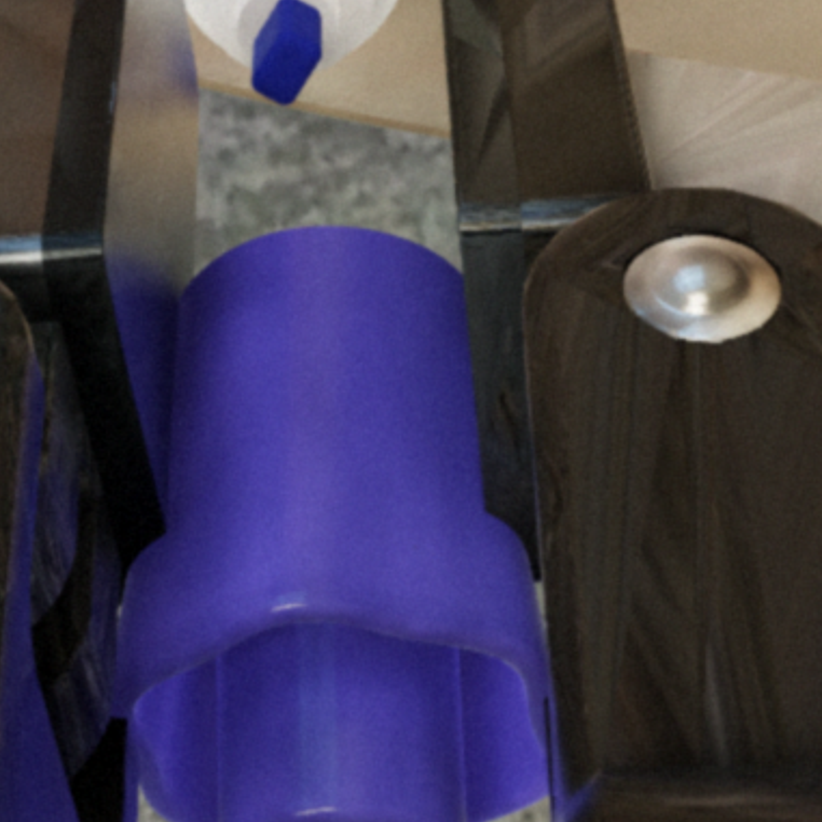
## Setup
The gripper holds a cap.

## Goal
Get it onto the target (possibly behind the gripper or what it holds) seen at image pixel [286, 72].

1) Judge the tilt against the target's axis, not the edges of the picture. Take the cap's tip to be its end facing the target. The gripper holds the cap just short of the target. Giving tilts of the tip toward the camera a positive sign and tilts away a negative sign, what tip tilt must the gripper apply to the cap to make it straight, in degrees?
-18°
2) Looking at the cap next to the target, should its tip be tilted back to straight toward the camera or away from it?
Its tip should be tilted back away from the camera.
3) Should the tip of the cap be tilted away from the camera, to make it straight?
Yes
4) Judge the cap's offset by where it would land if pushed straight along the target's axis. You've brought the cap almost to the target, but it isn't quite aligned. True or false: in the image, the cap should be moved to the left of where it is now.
True
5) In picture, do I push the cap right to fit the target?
No
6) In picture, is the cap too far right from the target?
Yes
